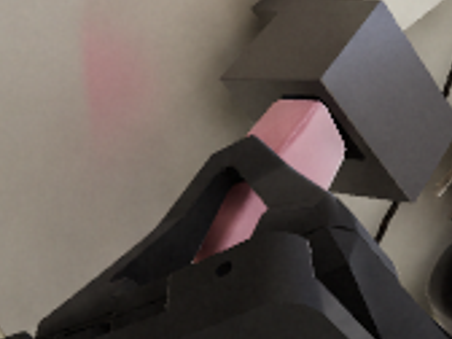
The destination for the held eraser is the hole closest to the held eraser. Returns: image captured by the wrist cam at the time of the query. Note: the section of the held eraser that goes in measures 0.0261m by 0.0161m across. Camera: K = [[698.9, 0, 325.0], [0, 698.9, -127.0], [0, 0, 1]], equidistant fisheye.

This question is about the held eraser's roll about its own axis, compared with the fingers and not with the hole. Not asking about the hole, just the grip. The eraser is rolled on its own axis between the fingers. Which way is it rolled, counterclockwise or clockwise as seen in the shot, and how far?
Clockwise, 10°

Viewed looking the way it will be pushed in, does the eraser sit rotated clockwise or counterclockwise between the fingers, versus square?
clockwise

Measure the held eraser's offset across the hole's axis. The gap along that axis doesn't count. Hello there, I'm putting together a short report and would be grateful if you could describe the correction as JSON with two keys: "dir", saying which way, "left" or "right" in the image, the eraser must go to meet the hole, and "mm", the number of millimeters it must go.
{"dir": "right", "mm": 3}

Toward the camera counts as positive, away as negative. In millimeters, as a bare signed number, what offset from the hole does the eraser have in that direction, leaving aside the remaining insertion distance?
8

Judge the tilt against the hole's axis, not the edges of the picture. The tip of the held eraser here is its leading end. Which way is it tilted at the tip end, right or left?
left

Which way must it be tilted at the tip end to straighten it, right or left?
right

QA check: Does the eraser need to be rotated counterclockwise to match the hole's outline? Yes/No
Yes

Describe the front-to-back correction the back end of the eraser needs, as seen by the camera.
Leaning away from the camera
